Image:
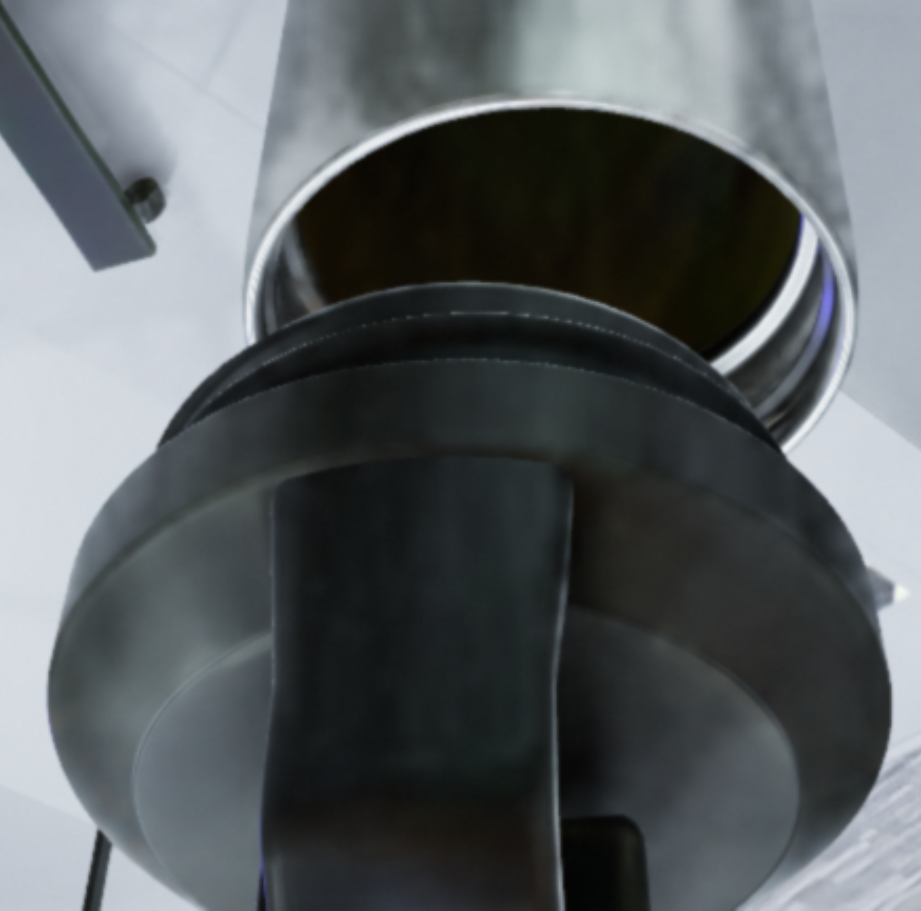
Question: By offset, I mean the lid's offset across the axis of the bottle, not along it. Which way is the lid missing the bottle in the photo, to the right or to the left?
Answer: It's missing it to the left.

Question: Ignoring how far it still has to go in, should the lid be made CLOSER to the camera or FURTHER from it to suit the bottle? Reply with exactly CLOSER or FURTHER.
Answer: FURTHER

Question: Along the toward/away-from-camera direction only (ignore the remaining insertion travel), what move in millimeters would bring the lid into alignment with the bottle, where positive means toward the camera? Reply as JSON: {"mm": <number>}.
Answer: {"mm": -11.5}

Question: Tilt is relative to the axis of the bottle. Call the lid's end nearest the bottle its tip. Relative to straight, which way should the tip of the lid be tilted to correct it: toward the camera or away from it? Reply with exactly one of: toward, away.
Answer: toward

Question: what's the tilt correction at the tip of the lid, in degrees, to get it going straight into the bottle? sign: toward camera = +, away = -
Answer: +4°

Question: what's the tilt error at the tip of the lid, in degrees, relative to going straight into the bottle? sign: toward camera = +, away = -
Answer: -4°
